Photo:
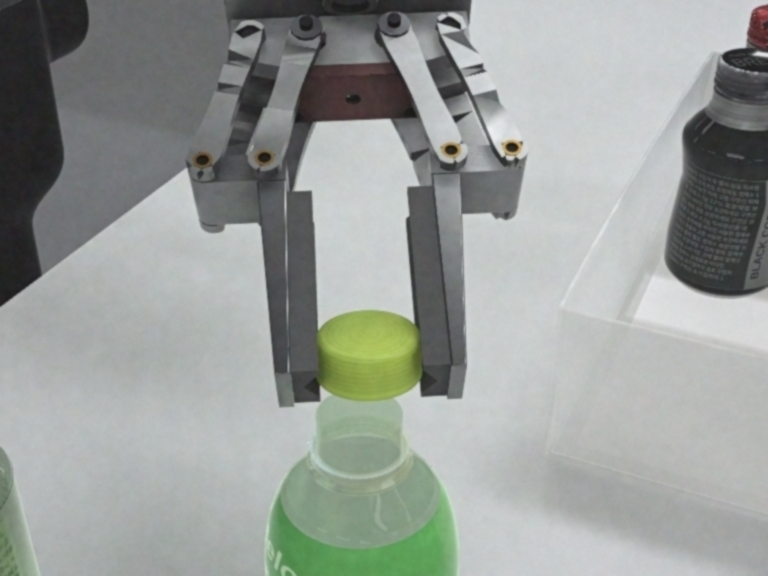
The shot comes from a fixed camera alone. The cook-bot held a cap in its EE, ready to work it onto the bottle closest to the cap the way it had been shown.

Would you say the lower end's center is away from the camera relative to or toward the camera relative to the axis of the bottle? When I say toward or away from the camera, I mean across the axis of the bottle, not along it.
Away
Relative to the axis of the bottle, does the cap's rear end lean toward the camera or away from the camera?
Away
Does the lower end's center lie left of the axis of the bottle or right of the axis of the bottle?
Right
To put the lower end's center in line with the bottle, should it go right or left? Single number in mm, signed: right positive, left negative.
-3.0
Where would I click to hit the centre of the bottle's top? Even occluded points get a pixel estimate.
(359, 414)
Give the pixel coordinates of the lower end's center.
(368, 372)
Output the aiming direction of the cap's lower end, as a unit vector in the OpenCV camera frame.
[0.01, 0.89, 0.47]
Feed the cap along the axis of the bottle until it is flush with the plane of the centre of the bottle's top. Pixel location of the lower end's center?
(369, 410)
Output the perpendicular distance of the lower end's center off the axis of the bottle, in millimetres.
3.5 mm
